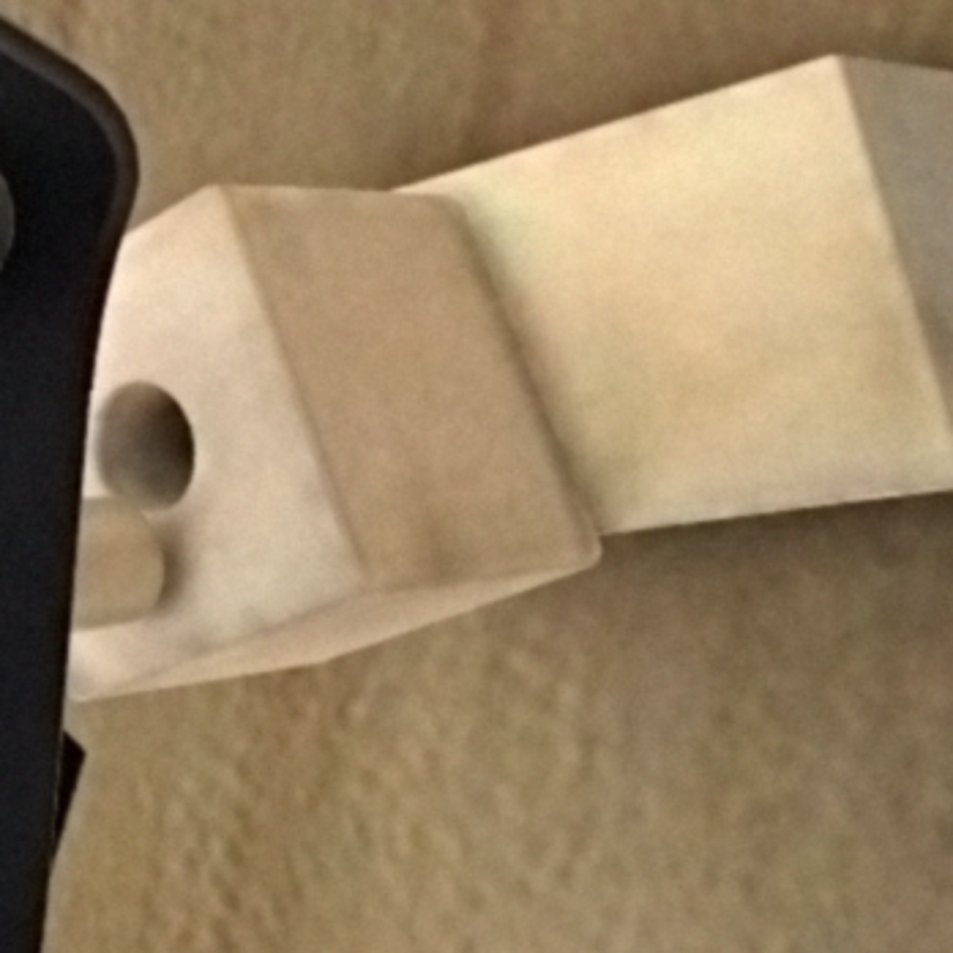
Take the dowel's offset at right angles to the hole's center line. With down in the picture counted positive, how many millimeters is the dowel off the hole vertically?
7.8 mm

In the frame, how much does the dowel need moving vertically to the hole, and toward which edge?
7.8 mm, toward the top edge

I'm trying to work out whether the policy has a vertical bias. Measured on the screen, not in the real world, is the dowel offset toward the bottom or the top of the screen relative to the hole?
Bottom

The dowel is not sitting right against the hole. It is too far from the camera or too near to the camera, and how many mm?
Too far from the camera, by 2.0 mm.

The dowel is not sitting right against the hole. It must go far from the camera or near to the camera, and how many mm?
Near to the camera, by 2.0 mm.
